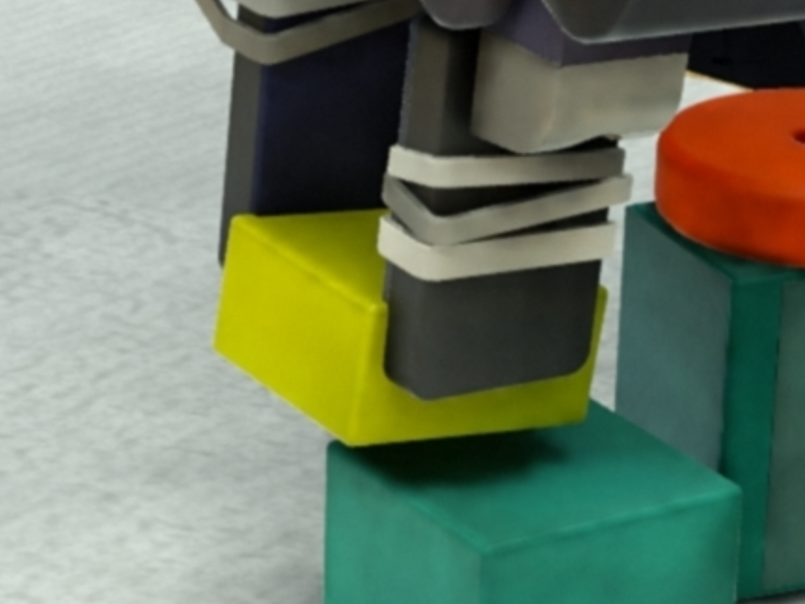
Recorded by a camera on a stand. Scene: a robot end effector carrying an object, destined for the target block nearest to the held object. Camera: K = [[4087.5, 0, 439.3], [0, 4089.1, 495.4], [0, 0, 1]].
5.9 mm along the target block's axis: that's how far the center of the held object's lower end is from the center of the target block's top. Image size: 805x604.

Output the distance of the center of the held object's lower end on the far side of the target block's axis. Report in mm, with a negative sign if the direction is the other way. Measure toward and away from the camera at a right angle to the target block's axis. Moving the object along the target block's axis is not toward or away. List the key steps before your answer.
Lower end at (397, 388), target block at (532, 462)
Gap along the axis ≈ 5.9 mm
Pushed straight on, it lands at (395, 440)
Its miss has a component of 17.1 px away from the camera
Scale that way ≈ 3.83 px/mm
Offset = 17.1 / 3.83 = 4.5 mm
=> 4.5
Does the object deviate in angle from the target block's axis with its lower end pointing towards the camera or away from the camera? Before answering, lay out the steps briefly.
Lower end at (397, 388)
10 mm back along its center line: (412, 297)
If it were straight, that would be at (400, 296)
The difference has a component of 1.2 px away from the camera
At about 3.54 px/mm, that's 1.2 / 3.54 = 0.3 mm
Its upper end leans asin(0.3 / 10) = 2° that way, so its lower end points towards the camera
=> towards
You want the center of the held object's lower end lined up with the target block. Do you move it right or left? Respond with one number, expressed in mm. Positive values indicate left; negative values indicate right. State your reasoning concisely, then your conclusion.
Lower end at (397, 388), target block at (532, 462)
Gap along the axis ≈ 5.9 mm
Pushed straight on, it lands at (395, 440)
Its miss has a component of 137.3 px left
Scale that way ≈ 9.74 px/mm
Offset = 137.3 / 9.74 = 14.1 mm
=> -14.1
